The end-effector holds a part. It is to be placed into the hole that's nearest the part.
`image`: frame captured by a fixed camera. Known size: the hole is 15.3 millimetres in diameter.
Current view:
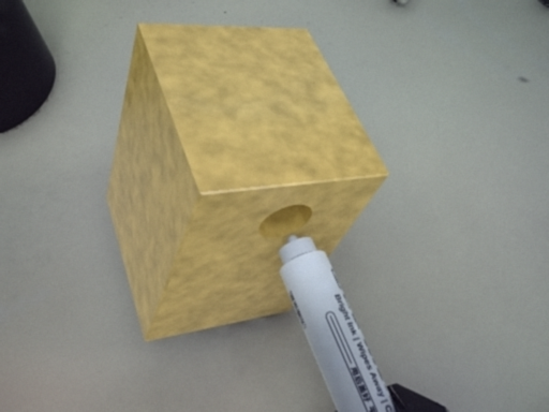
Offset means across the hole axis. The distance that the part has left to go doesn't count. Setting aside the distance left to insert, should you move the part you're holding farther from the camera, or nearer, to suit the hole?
Nearer
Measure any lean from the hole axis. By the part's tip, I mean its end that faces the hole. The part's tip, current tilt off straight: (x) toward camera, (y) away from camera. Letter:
x
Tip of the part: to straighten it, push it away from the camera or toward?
Away
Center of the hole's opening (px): (285, 221)
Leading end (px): (290, 235)
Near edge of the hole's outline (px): (280, 209)
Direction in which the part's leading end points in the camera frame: [-0.37, -0.85, 0.37]
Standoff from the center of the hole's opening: 2 mm
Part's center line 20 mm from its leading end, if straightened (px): (318, 300)
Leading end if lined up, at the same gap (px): (288, 229)
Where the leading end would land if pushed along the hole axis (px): (287, 228)
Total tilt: 7°
